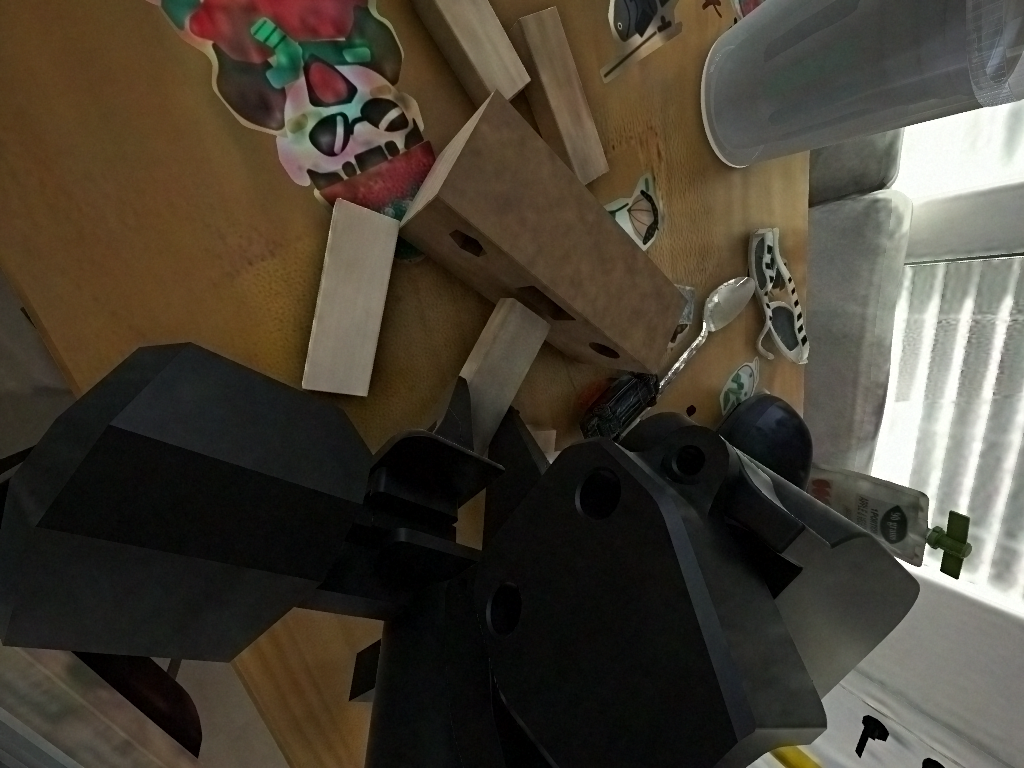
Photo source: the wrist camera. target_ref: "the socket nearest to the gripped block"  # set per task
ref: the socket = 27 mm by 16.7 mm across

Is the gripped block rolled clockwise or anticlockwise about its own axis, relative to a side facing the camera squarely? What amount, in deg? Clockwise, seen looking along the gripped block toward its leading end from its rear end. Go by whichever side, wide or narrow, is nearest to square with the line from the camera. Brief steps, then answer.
Across its leading end, its midline runs from (506, 297) to (544, 325)
Square to the camera, that would run from (503, 299) to (548, 324)
So it's rolled about 26° clockwise
Final answer: Clockwise, 26 degrees

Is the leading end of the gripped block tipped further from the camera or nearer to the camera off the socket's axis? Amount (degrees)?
Nearer, 3 degrees

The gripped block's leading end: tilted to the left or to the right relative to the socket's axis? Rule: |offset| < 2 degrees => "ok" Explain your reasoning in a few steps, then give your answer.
Leading end at (526, 311)
50 mm back along its center line: (476, 405)
If it were straight, that would be at (477, 406)
The difference has a component of 1.8 px to the left
At about 2.17 px/mm, that's 1.8 / 2.17 = 0.8 mm
Its rear end leans asin(0.8 / 50) = 1° that way, so its leading end points to the right
Final answer: ok

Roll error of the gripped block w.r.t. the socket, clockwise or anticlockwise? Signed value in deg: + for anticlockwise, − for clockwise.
1

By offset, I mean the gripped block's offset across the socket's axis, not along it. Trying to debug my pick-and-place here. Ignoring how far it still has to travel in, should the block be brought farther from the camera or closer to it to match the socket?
Closer

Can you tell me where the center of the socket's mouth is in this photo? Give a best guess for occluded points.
(545, 304)

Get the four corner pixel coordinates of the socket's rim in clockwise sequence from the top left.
(512, 288), (533, 285), (577, 320), (554, 320)

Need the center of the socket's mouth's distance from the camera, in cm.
16.6 cm

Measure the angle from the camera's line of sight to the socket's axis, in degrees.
71 degrees

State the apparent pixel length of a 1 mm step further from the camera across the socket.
0.8

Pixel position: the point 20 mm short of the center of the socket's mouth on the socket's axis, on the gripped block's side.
(524, 344)

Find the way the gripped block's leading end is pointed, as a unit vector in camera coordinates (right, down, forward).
[0.47, -0.88, 0.05]

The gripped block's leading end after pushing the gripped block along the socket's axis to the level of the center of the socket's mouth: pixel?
(529, 306)

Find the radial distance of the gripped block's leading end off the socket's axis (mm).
14.0 mm
